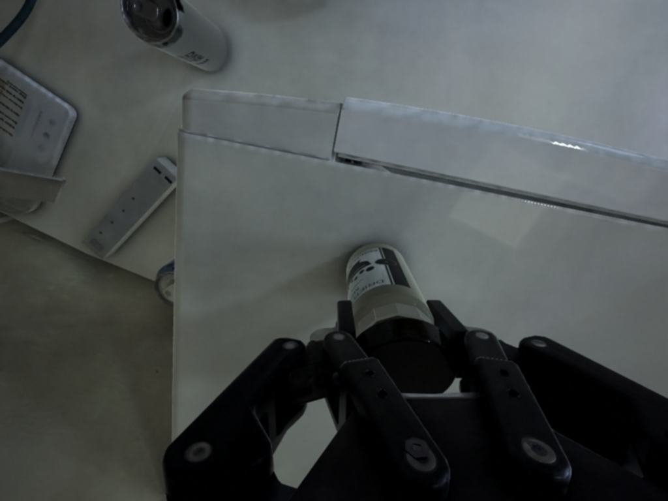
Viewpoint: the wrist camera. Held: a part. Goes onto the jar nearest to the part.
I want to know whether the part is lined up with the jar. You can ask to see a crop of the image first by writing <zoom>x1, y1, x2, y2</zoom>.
<zoom>320, 260, 470, 410</zoom>
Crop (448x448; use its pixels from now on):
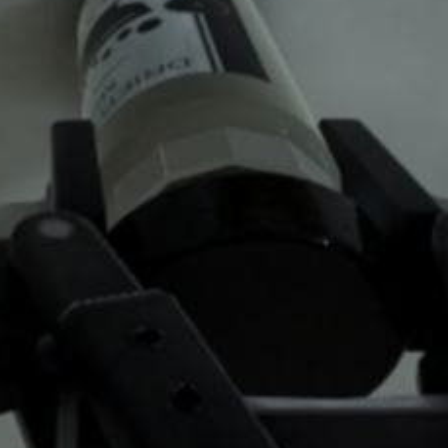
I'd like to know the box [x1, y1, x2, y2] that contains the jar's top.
[107, 158, 356, 361]
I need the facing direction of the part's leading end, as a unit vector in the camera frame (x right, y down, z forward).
[-0.01, -0.52, 0.85]
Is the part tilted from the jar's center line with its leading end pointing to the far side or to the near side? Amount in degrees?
10 degrees to the near side
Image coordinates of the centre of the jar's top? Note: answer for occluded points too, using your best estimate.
(231, 265)
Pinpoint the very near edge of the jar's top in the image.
(202, 161)
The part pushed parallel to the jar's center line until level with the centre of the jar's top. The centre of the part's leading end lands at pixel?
(229, 262)
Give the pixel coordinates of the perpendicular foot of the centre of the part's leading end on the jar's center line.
(236, 283)
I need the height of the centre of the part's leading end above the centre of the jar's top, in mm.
4.2
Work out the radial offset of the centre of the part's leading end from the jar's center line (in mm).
0.5
